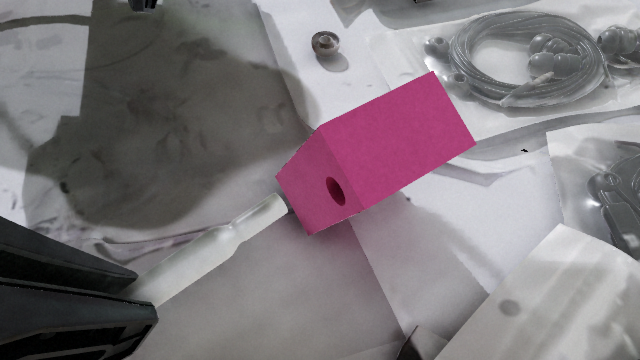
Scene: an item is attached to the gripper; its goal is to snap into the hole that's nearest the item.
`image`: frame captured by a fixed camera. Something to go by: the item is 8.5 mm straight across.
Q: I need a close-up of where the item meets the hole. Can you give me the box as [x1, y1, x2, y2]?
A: [140, 40, 370, 270]
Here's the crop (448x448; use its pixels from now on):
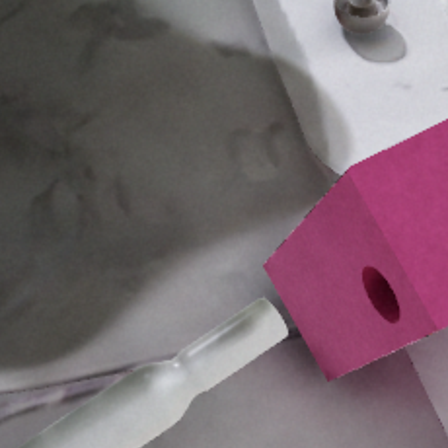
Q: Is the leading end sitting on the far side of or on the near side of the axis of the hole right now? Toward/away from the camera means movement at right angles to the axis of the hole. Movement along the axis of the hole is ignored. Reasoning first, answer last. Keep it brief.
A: Leading end at (276, 315), hole at (380, 294)
Gap along the axis ≈ 17.8 mm
Pushed straight in, it lands at (385, 256)
Its miss has a component of 22.9 px to the near side
Scale that way ≈ 2.78 px/mm
Offset = 22.9 / 2.78 = 8.2 mm
So: Near side
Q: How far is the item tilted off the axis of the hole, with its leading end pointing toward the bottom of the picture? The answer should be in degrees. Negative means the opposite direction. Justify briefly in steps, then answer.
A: Leading end at (276, 315)
20 mm back along its center line: (147, 402)
If it were straight, that would be at (140, 388)
The difference has a component of 15.2 px toward the bottom of the picture
At about 7.97 px/mm, that's 15.2 / 7.97 = 1.9 mm
Its tail end leans asin(1.9 / 20) = 5° that way, so its leading end points toward the top of the picture
So: -5
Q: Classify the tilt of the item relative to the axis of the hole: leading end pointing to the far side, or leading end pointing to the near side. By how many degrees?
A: Near side, 9°
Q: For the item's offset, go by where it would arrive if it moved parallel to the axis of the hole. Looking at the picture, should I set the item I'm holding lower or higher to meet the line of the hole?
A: lower
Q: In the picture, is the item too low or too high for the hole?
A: It's too high in the picture.
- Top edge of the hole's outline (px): (365, 266)
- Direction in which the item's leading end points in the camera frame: [0.81, -0.55, 0.23]
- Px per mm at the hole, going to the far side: 2.6
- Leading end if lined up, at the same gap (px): (277, 352)
